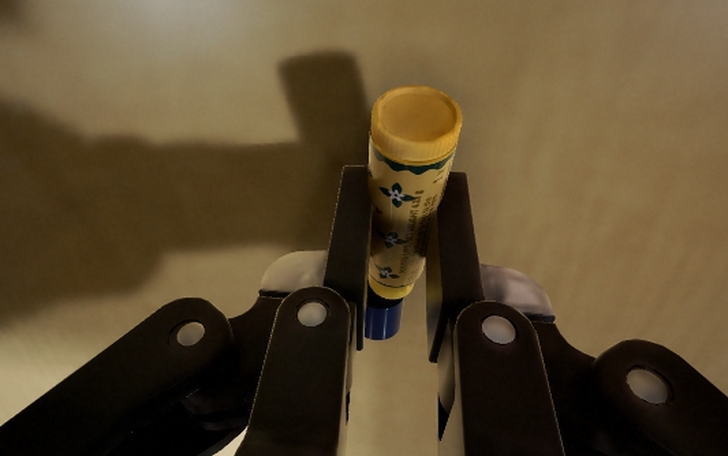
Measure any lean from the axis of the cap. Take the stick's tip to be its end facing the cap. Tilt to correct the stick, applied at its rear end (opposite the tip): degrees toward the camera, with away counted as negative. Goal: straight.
-20.2°
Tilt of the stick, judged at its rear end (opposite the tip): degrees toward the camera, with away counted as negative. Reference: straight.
20.2°
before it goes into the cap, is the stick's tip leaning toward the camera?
no
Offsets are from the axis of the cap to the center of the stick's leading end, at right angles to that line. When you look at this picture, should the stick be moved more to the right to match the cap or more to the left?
left
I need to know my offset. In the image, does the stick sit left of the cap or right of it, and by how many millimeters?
Right of it, 3.5 mm
